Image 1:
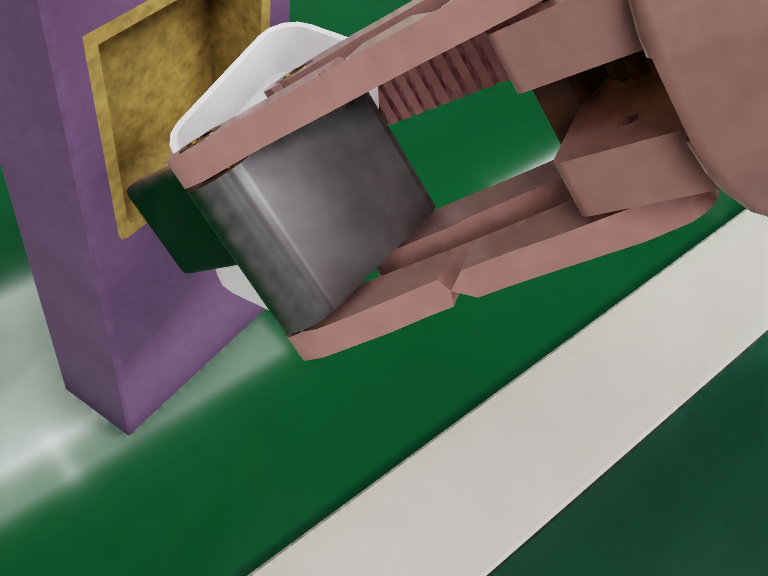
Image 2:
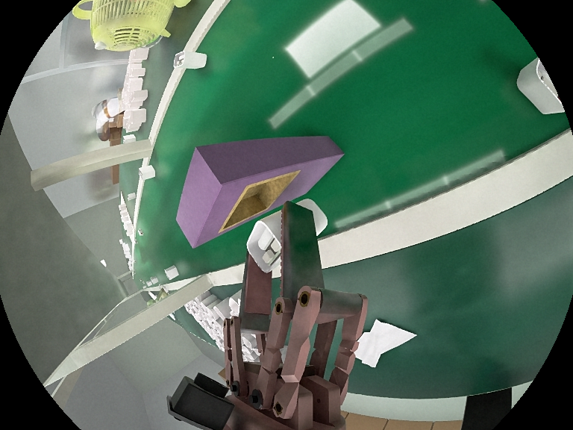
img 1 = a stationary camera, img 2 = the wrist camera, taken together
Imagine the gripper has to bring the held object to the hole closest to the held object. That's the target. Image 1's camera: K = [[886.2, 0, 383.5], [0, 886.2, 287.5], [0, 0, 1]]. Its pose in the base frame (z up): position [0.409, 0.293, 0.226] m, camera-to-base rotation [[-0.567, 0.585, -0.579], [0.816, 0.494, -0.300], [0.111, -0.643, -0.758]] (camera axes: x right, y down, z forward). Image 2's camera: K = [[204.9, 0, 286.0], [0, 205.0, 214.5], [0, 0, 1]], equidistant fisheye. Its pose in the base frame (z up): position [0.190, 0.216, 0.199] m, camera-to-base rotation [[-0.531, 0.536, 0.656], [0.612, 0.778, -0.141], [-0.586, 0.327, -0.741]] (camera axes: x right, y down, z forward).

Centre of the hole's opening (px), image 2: (259, 200)
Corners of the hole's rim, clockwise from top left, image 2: (248, 188), (297, 172), (266, 208), (222, 229)
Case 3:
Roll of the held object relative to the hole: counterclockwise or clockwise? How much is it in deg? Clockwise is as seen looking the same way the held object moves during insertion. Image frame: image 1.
Counterclockwise, 10 degrees
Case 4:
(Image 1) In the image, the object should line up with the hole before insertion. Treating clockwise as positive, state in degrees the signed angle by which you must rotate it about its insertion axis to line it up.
+10°
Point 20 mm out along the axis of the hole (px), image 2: (276, 222)
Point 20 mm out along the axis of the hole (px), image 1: (261, 131)
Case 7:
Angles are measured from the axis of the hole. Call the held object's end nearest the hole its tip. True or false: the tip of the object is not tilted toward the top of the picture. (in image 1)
True
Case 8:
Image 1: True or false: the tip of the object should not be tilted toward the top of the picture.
False
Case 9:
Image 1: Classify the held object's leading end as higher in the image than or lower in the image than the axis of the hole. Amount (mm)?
Lower, 6.7 mm
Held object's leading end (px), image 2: (275, 220)
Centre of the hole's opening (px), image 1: (192, 92)
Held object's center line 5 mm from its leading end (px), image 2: (279, 225)
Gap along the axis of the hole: 17.7 mm
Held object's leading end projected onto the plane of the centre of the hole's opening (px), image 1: (180, 119)
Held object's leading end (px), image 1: (239, 154)
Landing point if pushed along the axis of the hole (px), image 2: (261, 202)
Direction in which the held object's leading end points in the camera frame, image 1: [-0.87, -0.39, 0.31]
